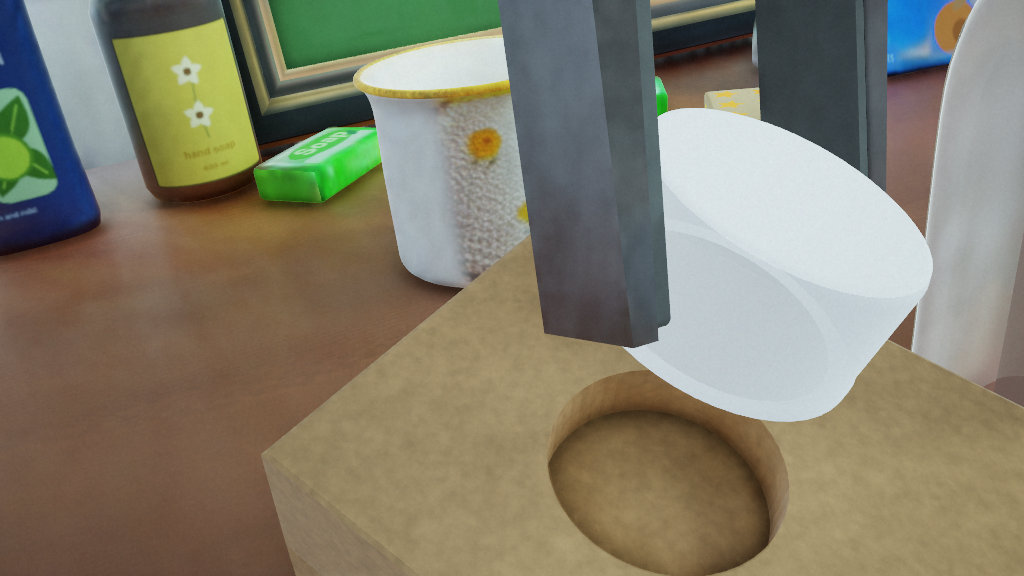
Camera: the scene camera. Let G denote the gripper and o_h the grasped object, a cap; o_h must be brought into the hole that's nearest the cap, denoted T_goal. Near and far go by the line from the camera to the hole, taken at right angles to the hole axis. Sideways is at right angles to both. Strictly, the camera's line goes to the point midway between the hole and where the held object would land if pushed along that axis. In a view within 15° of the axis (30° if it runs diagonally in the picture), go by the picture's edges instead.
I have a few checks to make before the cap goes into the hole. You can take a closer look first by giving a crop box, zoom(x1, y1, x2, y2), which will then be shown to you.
zoom(454, 6, 1024, 576)
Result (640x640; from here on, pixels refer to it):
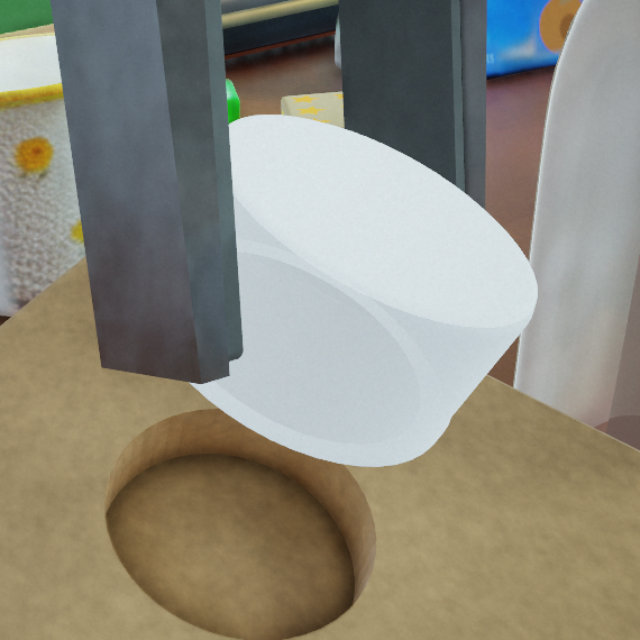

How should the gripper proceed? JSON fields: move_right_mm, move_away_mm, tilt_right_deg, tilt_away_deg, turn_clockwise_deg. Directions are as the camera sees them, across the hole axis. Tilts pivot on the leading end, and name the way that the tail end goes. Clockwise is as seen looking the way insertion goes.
{"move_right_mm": 0.0, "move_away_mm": 0.1, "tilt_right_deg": -13, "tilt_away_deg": -11, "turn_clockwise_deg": 0}
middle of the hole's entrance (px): (239, 512)
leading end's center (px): (293, 338)
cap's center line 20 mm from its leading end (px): (376, 207)
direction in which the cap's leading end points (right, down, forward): [-0.31, 0.74, 0.60]
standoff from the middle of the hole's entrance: 38.1 mm
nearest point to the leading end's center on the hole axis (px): (294, 337)
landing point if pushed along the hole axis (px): (238, 513)
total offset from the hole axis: 0.1 mm
